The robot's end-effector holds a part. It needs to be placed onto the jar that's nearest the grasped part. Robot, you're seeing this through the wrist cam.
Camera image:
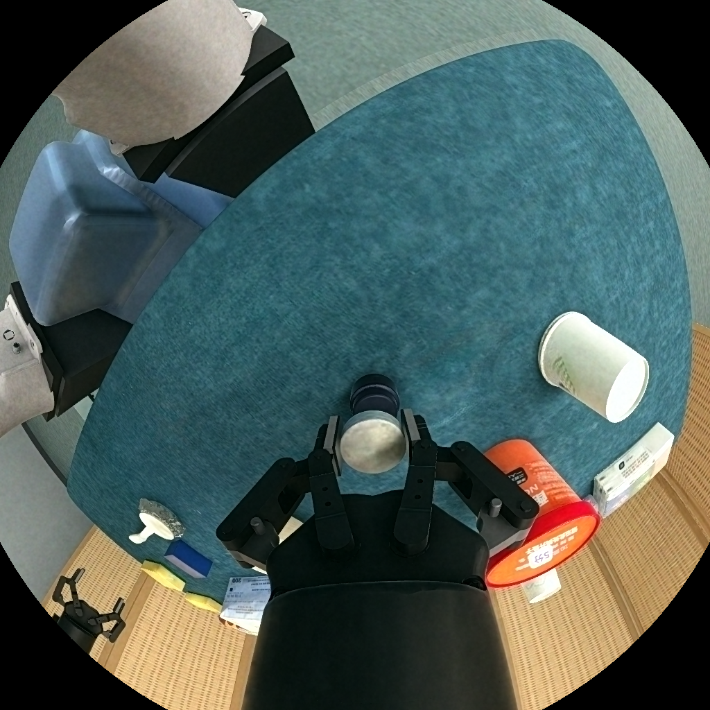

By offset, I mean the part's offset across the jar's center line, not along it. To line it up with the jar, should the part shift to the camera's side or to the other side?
the other side

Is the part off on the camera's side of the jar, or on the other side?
the camera's side

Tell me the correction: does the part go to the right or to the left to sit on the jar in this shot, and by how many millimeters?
To the right, 2.3 millimeters

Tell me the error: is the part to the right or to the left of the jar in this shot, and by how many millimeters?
To the left, 2.3 millimeters

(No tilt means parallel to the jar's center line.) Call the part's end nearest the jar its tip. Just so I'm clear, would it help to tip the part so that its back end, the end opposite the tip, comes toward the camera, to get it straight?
No

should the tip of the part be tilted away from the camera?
no
